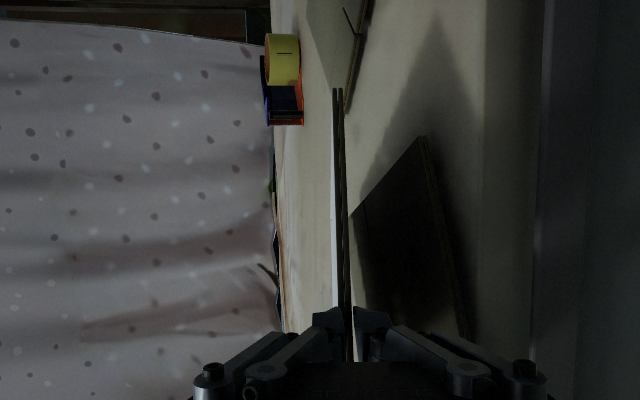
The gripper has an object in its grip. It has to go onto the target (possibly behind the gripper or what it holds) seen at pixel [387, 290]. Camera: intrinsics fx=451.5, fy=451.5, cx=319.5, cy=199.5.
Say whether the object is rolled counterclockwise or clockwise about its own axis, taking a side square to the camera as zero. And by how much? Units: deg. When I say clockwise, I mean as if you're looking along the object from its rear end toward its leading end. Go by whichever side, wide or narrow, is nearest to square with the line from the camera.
Counterclockwise, 14°
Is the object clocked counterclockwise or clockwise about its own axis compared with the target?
Counterclockwise
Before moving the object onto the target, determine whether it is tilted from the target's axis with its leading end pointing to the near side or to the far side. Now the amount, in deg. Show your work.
If it were straight, the object would be seen about 76° from end-on
It's seen about 88° from end-on
Its rear end leans 88 - 76 = 12° to the far side, so its leading end points to the near side
So: Near side, 12°
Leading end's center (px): [343, 274]
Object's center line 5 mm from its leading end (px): [336, 274]
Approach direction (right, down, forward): [0.98, -0.05, 0.21]
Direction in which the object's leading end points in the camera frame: [1.00, -0.02, -0.01]
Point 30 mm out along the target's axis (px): [352, 293]
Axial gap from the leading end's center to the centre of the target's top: 45.3 mm
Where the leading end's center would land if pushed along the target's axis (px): [401, 269]
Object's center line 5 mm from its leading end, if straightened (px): [336, 275]
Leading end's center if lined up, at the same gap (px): [334, 295]
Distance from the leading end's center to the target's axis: 38.2 mm
